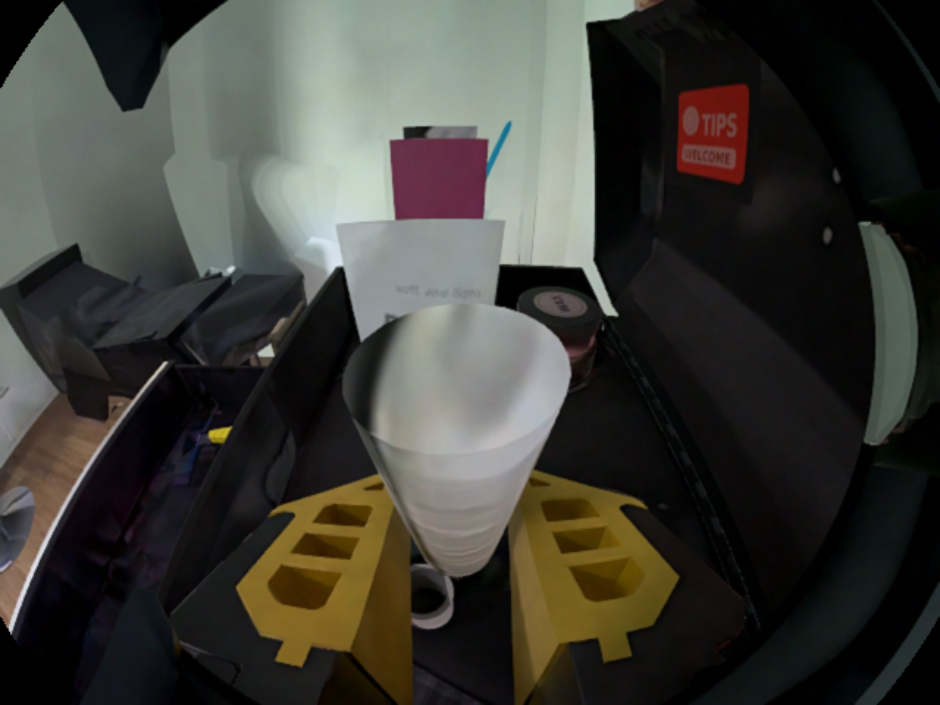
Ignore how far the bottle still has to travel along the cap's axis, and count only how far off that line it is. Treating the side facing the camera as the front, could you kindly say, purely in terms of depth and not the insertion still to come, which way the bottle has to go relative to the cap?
Toward the front
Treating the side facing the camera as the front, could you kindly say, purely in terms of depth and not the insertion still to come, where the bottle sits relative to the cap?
Behind it
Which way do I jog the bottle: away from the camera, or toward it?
toward
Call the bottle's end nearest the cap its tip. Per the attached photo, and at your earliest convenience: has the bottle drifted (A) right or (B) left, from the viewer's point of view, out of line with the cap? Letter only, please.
A
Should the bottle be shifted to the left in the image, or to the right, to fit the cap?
It should be shifted to the left.
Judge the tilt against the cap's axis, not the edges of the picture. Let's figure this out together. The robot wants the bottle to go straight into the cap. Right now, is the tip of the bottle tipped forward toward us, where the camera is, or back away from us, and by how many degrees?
Back away from us, 9 degrees.
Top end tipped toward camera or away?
toward
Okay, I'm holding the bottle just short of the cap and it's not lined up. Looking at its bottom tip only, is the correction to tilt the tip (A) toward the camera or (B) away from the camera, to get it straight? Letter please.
A
